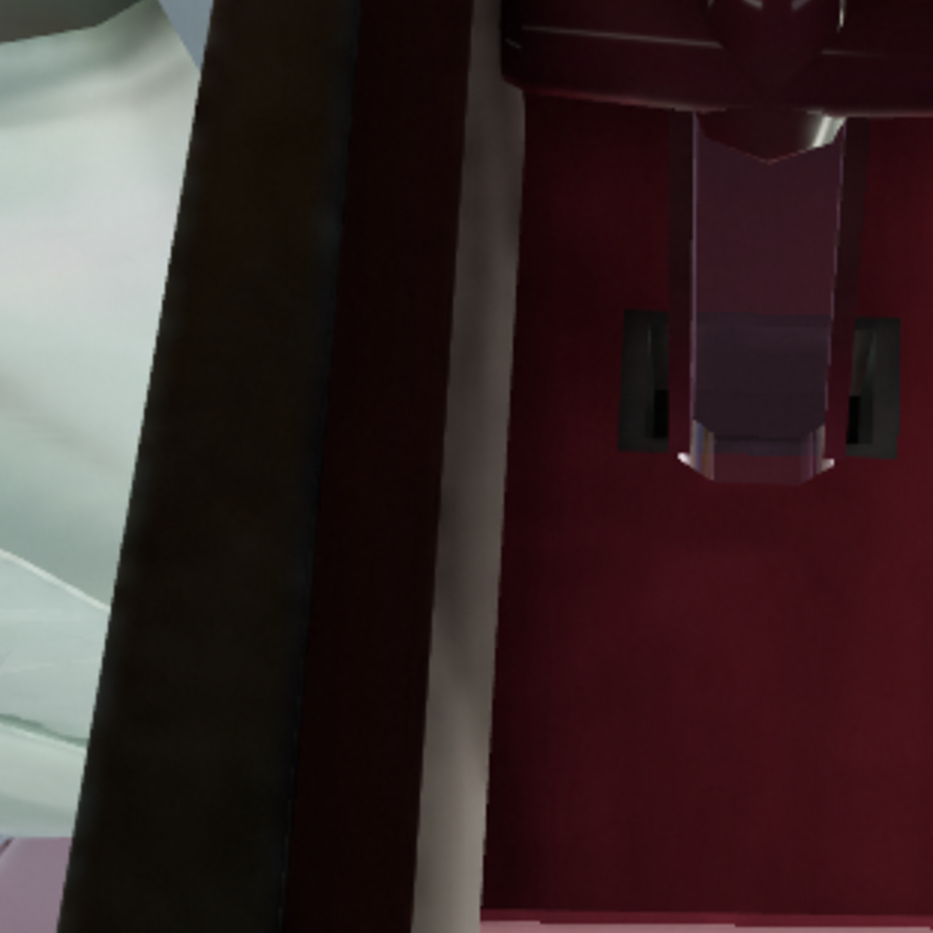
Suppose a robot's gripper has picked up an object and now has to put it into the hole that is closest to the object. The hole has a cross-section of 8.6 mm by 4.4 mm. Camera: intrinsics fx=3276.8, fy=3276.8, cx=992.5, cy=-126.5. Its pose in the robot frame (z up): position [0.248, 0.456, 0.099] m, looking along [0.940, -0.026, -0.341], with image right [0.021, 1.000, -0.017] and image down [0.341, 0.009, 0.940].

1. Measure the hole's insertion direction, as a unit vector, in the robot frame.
[0.99, -0.10, 0.00]

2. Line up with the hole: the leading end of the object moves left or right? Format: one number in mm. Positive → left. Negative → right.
-0.1

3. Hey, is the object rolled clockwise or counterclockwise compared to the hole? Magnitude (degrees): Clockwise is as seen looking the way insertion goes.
clockwise, 1°

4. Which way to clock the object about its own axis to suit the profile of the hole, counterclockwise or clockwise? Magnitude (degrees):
counterclockwise, 1°

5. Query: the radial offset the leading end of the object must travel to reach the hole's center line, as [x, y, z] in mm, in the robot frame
[0.0, 0.0, -3.2]

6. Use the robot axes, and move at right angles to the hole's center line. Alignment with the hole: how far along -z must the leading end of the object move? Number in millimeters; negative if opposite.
+3.2

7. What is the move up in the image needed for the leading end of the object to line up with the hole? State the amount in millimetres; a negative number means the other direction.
+3.2

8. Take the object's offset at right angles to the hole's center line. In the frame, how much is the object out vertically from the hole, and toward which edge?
3.2 mm, toward the bottom edge

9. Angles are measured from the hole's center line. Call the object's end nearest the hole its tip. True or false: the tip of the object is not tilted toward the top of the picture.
True

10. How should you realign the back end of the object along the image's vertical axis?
Tilt it down
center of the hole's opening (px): (760,383)
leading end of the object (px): (757,459)
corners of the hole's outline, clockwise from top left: (649,323), (875,329), (872,444), (643,438)
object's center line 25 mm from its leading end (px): (773,41)
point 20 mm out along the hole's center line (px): (770,263)
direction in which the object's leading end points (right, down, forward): [-0.07, 0.66, 0.75]
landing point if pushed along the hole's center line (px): (756,467)
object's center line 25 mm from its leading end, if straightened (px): (769,317)
